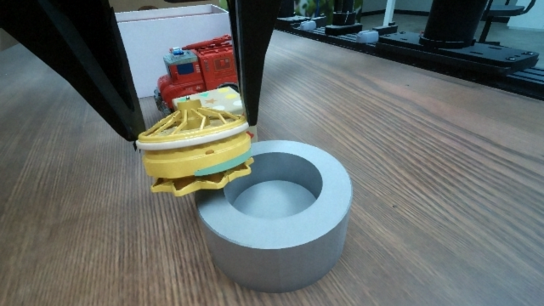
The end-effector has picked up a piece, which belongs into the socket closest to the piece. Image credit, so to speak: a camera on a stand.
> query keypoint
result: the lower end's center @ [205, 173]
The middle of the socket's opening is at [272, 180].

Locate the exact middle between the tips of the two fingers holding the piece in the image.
[195, 130]
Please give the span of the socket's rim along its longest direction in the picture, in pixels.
99 px
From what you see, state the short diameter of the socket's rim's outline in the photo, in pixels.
66 px
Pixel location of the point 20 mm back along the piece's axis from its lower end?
[196, 134]
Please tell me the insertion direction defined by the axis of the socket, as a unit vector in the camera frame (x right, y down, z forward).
[0.06, 0.82, 0.57]
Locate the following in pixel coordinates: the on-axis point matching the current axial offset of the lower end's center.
[271, 165]
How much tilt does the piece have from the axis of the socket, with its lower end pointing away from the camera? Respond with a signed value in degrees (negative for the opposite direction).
-19
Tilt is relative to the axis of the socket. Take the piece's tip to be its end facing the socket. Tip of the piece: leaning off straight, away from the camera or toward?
Toward
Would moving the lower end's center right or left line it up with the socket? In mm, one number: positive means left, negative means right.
-33.3
